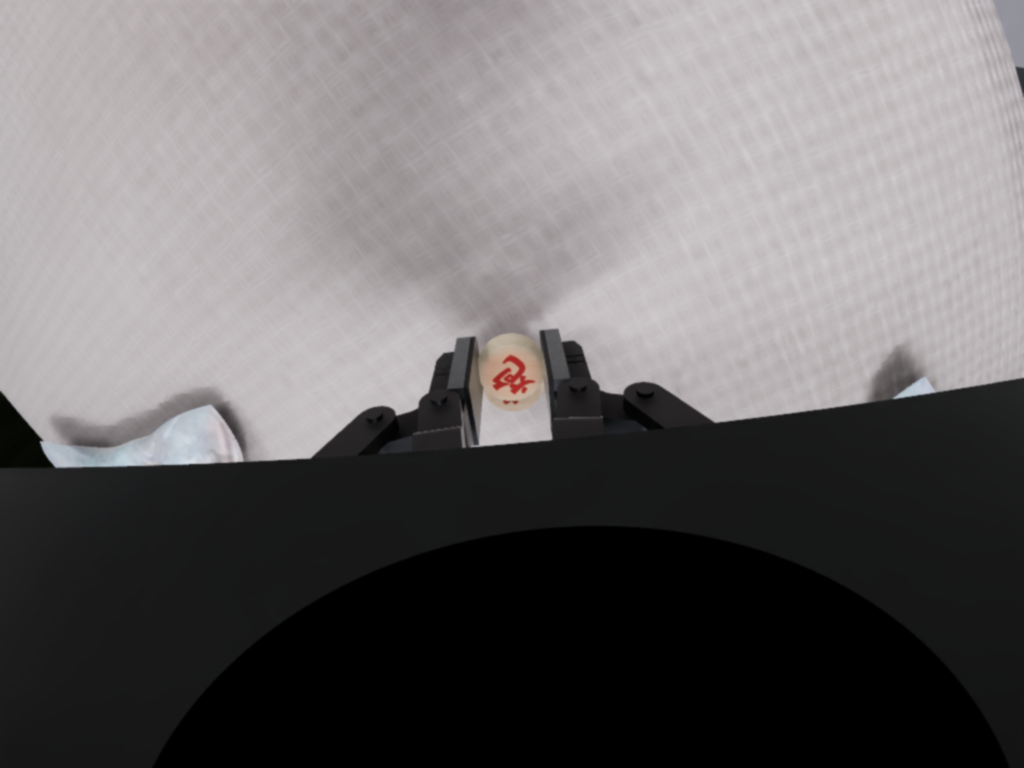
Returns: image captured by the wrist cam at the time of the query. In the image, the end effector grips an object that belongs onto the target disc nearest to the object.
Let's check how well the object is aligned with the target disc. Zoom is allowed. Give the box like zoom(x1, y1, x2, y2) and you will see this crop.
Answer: zoom(410, 250, 590, 430)
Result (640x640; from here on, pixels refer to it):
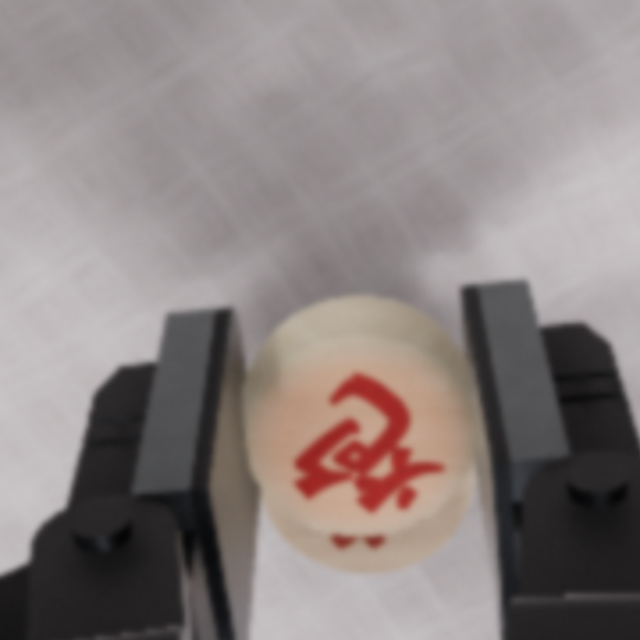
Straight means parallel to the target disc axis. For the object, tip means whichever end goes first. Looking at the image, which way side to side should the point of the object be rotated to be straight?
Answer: Right
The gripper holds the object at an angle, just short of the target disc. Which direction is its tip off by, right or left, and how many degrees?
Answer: Left, 4 degrees
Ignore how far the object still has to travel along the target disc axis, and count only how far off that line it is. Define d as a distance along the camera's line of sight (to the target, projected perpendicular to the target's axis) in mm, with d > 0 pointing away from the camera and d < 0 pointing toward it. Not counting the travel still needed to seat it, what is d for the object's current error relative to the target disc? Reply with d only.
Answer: -14
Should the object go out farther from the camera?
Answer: Yes
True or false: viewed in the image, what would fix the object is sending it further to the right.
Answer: True
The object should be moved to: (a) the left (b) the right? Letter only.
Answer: b
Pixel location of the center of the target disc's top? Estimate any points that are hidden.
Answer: (364, 491)
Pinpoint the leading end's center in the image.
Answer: (359, 391)
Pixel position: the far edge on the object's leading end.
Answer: (351, 486)
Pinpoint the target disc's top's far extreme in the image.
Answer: (356, 578)
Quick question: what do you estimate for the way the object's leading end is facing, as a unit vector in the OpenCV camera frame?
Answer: [-0.02, -0.53, 0.85]
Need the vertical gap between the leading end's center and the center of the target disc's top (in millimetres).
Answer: 3 mm
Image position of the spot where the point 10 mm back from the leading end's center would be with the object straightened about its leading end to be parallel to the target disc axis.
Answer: (354, 439)
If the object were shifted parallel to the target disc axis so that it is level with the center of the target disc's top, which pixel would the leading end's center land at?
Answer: (360, 376)
